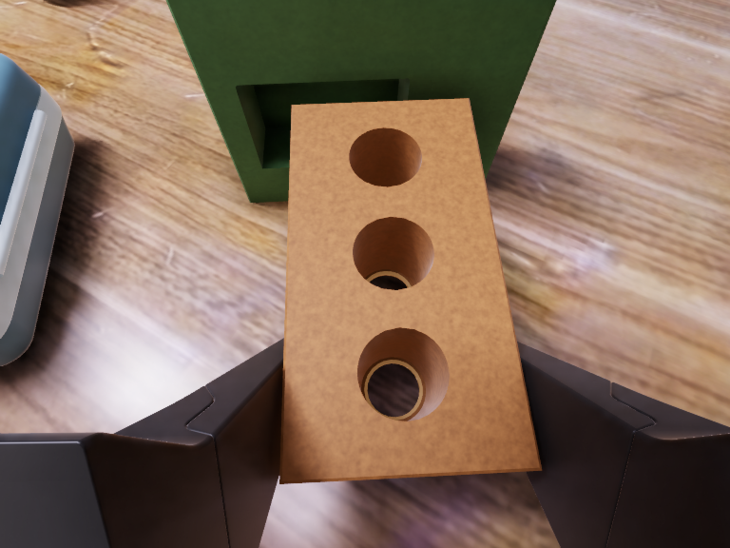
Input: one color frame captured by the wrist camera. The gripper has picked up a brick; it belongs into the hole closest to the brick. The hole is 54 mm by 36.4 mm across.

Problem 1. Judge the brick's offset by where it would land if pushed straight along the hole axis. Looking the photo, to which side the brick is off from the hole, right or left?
Right

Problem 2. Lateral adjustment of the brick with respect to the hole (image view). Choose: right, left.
Left

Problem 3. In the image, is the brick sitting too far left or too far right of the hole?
Right

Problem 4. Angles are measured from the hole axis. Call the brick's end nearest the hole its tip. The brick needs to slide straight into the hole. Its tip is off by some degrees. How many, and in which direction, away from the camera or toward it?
5 degrees, toward the camera.

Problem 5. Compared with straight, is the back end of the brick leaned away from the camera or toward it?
Away from the camera

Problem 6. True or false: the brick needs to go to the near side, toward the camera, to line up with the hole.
False
